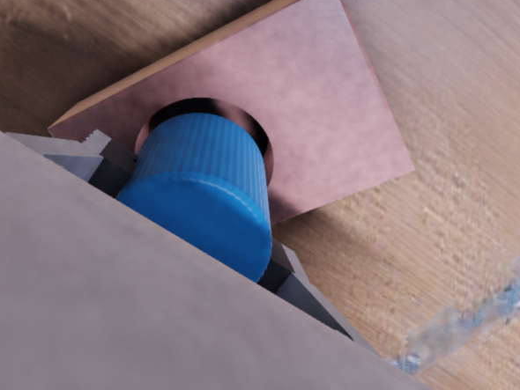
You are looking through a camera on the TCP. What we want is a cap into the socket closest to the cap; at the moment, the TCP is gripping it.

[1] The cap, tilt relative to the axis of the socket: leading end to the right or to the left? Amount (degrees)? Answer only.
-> 0 degrees

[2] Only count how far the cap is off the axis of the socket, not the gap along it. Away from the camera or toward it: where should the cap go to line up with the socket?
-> Toward it

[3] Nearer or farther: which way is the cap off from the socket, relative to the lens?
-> Farther

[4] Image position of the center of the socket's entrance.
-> (203, 163)

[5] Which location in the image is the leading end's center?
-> (200, 171)

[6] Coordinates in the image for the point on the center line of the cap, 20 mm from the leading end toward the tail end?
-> (192, 211)

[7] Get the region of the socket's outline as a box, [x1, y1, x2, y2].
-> [134, 97, 273, 220]

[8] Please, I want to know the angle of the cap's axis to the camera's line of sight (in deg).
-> 33

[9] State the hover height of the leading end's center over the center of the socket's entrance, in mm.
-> 2.1

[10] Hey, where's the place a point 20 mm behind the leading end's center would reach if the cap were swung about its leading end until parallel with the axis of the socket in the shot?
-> (193, 210)
